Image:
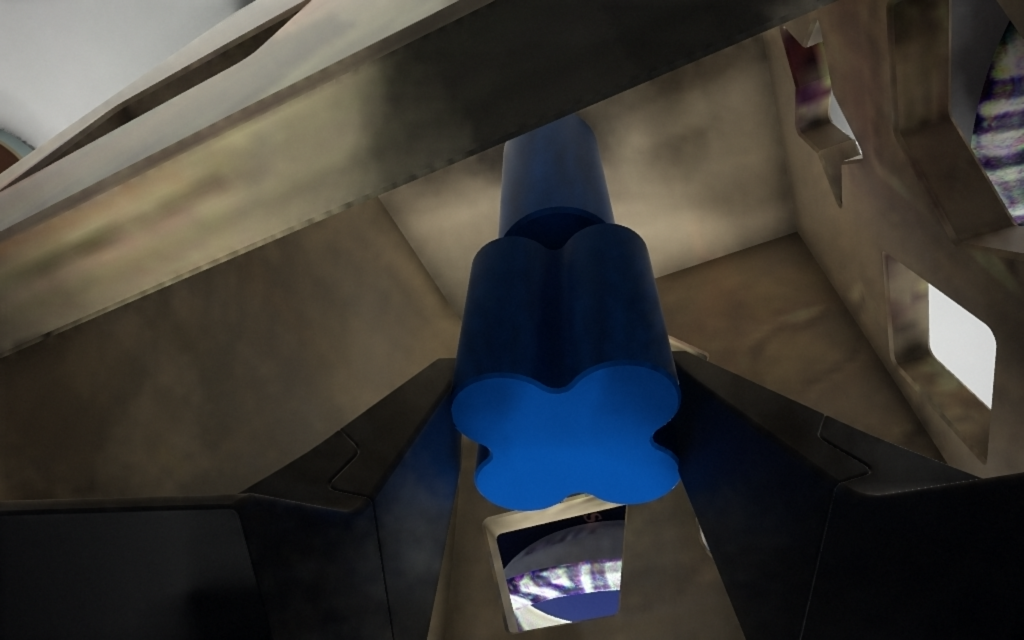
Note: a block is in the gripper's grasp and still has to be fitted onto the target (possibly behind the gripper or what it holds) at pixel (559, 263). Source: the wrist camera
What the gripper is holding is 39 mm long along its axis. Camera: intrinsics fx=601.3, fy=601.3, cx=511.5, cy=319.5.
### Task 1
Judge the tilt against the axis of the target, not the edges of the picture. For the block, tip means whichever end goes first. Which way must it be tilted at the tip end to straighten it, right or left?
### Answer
left
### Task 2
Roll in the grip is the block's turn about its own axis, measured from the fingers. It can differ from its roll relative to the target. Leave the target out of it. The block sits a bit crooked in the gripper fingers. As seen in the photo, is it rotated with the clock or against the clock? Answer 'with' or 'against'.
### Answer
against
